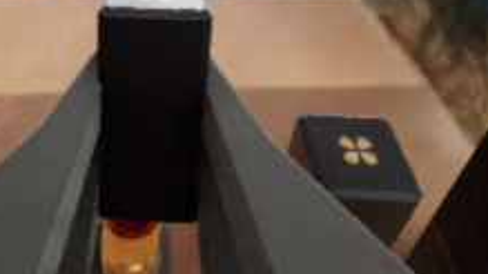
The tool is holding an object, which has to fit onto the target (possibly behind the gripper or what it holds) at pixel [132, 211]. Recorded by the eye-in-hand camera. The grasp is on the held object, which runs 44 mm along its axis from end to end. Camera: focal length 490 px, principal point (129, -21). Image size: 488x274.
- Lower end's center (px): (147, 186)
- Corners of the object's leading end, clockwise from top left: (104, 156), (191, 160), (199, 224), (94, 218)
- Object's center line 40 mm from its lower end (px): (154, 12)
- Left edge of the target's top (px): (103, 209)
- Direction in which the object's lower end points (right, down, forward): [-0.02, 0.97, 0.26]
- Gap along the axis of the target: 9 mm
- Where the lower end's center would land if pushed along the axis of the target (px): (146, 211)
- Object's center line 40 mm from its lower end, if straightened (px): (155, 48)
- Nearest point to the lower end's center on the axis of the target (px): (132, 186)
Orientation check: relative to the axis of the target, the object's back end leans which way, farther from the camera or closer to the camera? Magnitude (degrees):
Farther, 19 degrees
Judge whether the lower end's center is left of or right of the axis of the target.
Right
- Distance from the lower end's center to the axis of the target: 3 mm
